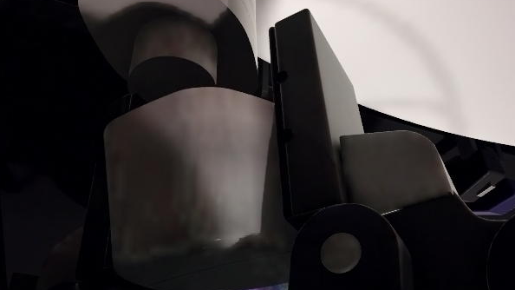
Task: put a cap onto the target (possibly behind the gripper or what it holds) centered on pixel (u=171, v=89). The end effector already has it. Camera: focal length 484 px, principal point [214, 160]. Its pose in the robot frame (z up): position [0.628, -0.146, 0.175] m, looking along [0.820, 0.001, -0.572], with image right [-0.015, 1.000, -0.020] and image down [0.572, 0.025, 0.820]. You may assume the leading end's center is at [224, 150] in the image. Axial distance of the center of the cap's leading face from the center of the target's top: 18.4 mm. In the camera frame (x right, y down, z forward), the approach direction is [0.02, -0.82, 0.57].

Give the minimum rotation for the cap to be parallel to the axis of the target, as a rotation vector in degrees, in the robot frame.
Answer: [9, -12, 0]
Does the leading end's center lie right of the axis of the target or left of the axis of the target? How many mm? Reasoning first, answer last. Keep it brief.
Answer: Leading end at [224, 150], target at [171, 89]
Gap along the axis ≈ 18.4 mm
Pushed straight on, it lands at [225, 74]
Its miss has a component of 52.2 px right
Scale that way ≈ 5.02 px/mm
Offset = 52.2 / 5.02 = 10.4 mm
Answer: right, 10.4 mm
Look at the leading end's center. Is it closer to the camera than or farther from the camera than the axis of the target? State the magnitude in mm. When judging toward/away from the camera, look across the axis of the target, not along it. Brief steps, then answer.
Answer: Leading end at [224, 150], target at [171, 89]
Gap along the axis ≈ 18.4 mm
Pushed straight on, it lands at [225, 74]
Its miss has a component of 17.9 px closer to the camera
Scale that way ≈ 3.54 px/mm
Offset = 17.9 / 3.54 = 5.1 mm
Answer: closer, 5.1 mm
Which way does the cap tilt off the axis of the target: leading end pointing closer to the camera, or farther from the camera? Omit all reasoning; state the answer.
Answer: closer
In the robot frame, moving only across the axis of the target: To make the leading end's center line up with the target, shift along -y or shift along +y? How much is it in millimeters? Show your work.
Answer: Move right ≈ -10.4 mm, along [0.05, 1.00, 0.00]
Move farther from the camera ≈ 5.1 mm, along [1.00, -0.05, 0.00]
y: -10.4 × 1.0 + 5.1 × -0.05 = -10.7 mm
Answer: -y, 10.7 mm
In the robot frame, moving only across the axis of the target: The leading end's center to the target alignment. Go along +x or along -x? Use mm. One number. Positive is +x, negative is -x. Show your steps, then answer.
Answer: Move right ≈ -10.4 mm, along [0.05, 1.00, 0.00]
Move farther from the camera ≈ 5.1 mm, along [1.00, -0.05, 0.00]
x: -10.4 × 0.05 + 5.1 × 1.0 = 4.6 mm
Answer: 4.6
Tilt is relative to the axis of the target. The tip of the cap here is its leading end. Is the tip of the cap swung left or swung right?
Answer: It's swung left.
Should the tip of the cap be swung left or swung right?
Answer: It should be swung right.
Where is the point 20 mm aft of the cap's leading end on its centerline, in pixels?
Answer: [242, 265]
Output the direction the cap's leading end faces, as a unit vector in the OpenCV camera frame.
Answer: [-0.14, -0.91, 0.38]
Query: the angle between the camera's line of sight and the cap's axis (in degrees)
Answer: 67°
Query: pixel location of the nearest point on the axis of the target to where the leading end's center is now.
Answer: [164, 164]
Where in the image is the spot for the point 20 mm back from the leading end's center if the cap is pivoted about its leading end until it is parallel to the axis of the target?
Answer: [223, 258]
